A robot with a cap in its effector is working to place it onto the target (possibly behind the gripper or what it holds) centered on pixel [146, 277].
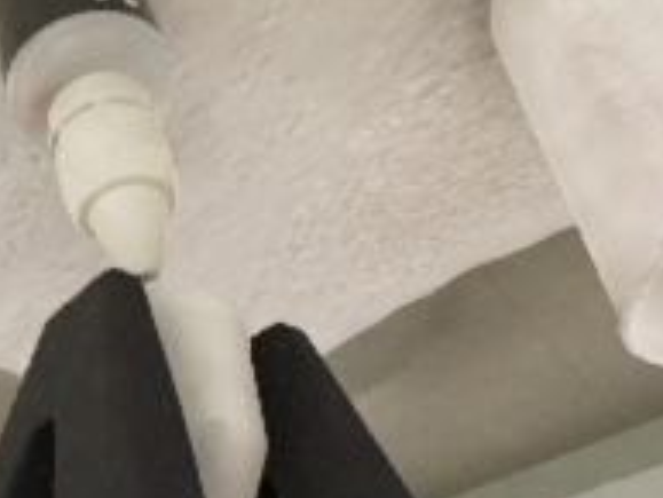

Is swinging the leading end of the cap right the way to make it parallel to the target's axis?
no
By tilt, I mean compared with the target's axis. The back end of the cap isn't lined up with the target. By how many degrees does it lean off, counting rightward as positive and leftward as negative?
-6°
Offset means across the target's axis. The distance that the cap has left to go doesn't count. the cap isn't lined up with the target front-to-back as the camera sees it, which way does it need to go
forward, toward the camera
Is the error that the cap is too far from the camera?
Yes
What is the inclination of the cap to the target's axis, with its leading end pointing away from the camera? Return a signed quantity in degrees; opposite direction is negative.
0
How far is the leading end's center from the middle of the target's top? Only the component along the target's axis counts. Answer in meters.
0.0040 m
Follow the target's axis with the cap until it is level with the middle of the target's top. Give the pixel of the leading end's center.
(150, 304)
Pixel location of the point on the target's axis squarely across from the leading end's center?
(154, 307)
